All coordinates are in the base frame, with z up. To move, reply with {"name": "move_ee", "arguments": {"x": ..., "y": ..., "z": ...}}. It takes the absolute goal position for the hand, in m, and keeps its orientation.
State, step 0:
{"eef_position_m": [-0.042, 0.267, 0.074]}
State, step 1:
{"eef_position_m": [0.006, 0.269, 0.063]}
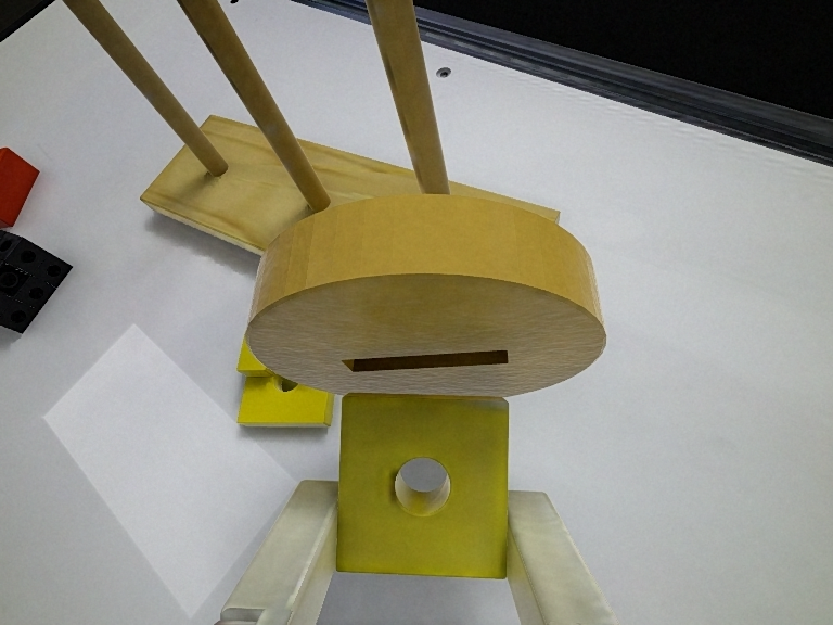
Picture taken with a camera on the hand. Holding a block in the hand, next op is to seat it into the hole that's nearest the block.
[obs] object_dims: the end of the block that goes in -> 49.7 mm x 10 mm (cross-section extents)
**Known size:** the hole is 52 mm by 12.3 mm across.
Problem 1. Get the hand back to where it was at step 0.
{"name": "move_ee", "arguments": {"x": -0.042, "y": 0.267, "z": 0.074}}
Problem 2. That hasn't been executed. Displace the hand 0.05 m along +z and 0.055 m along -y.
{"name": "move_ee", "arguments": {"x": 0.006, "y": 0.214, "z": 0.113}}
